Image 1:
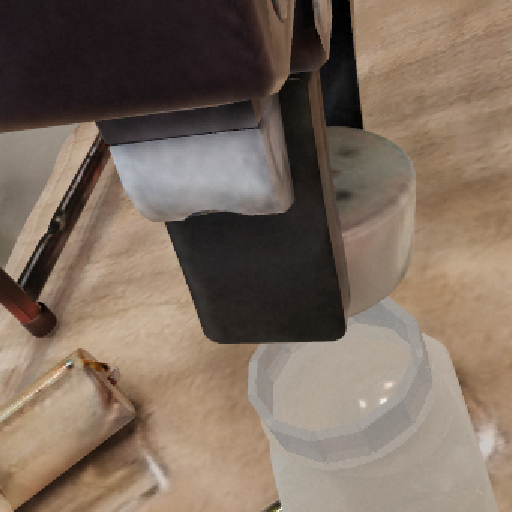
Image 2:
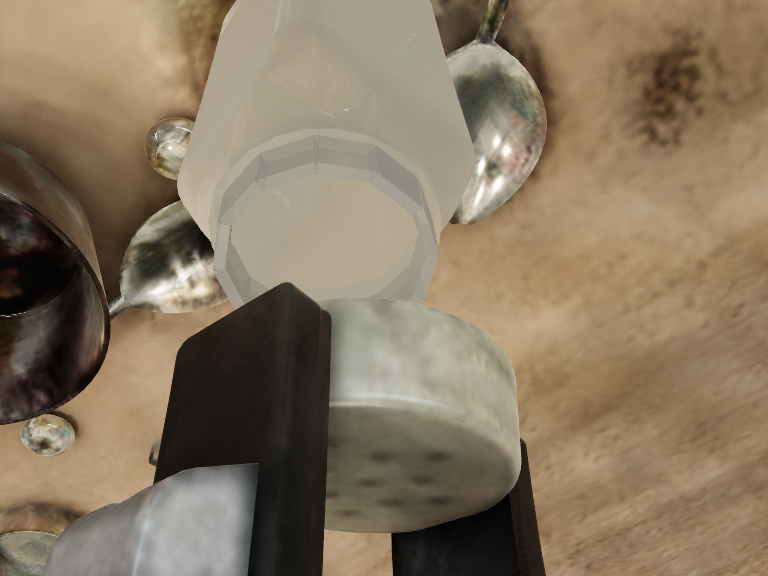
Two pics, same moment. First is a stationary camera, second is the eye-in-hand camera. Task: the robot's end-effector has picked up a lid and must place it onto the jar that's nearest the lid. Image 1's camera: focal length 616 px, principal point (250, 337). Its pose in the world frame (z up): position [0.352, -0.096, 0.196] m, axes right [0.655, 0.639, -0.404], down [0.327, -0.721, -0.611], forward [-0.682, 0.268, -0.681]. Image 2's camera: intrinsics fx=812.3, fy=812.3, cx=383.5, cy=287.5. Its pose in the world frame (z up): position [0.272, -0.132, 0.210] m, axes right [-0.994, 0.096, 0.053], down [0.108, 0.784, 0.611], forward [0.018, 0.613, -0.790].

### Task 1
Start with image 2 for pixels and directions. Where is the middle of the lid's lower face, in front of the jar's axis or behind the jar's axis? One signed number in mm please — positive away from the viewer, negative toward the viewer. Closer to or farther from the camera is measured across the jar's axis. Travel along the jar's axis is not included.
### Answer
6.8
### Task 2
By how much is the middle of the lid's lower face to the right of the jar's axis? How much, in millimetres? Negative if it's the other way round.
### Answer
6.3
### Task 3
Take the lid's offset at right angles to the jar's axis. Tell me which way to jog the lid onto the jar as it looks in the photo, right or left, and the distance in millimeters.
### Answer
Left, 6.3 millimeters
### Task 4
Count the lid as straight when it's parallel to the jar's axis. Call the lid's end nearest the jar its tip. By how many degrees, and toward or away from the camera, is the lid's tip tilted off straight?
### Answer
15 degrees, toward the camera.
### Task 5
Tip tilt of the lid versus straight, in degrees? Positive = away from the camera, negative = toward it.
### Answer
-15°
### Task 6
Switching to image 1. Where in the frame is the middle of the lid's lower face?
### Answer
(298, 256)
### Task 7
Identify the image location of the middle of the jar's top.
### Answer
(329, 359)
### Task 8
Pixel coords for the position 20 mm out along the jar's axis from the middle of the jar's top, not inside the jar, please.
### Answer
(292, 290)
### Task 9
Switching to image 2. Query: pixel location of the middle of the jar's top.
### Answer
(326, 262)
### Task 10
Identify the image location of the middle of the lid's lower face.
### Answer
(371, 377)
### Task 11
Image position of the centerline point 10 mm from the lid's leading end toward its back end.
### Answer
(368, 440)
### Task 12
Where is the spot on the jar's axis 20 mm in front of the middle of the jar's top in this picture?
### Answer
(325, 347)
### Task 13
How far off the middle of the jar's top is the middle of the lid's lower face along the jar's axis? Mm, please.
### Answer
19.0 mm
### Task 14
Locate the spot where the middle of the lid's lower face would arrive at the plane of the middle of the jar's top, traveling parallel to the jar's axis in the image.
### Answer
(366, 295)
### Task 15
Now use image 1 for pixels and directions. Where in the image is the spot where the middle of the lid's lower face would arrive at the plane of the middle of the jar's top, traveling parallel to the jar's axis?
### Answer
(331, 322)
